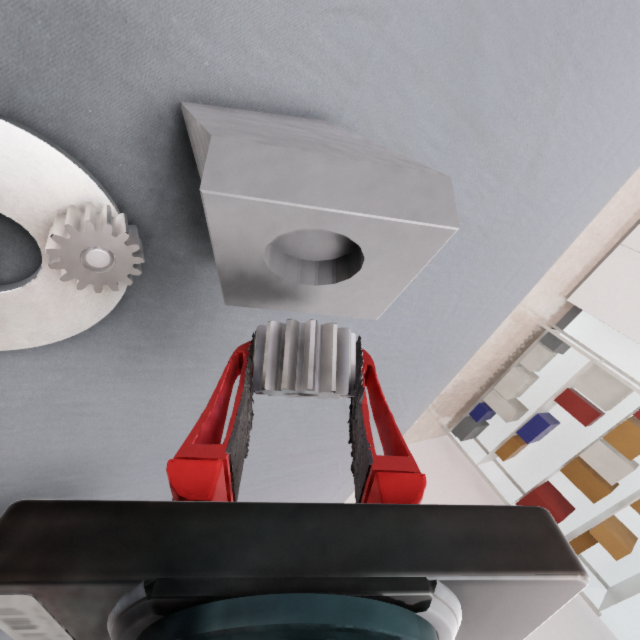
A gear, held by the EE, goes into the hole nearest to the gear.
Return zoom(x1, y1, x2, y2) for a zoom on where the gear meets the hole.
zoom(230, 200, 470, 440)
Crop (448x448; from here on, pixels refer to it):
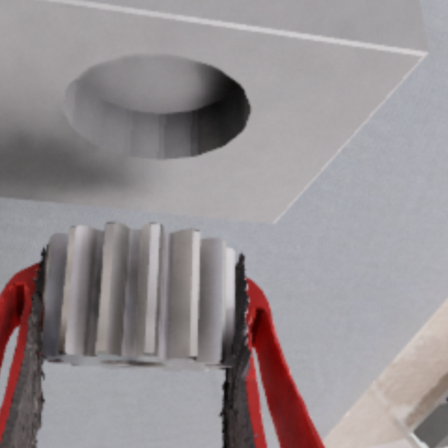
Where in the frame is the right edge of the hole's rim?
(249, 118)
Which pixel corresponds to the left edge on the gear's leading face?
(47, 244)
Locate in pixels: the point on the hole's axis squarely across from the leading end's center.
(151, 246)
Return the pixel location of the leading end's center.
(141, 249)
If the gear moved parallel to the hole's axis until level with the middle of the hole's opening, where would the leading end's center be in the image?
(147, 119)
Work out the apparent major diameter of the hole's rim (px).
186 px
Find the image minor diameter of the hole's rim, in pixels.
104 px
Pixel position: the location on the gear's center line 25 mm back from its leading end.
(134, 361)
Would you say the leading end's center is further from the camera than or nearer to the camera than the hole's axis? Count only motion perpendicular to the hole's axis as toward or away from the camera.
Further
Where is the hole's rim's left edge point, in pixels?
(62, 109)
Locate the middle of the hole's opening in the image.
(156, 114)
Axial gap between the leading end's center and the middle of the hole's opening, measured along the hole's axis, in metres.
0.0347 m
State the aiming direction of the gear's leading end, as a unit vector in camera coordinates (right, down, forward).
[0.04, -0.95, 0.30]
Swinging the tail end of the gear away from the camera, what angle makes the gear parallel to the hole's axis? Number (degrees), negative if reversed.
-5.2
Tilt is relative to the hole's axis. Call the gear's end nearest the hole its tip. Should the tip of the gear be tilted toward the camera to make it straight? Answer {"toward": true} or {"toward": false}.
{"toward": false}
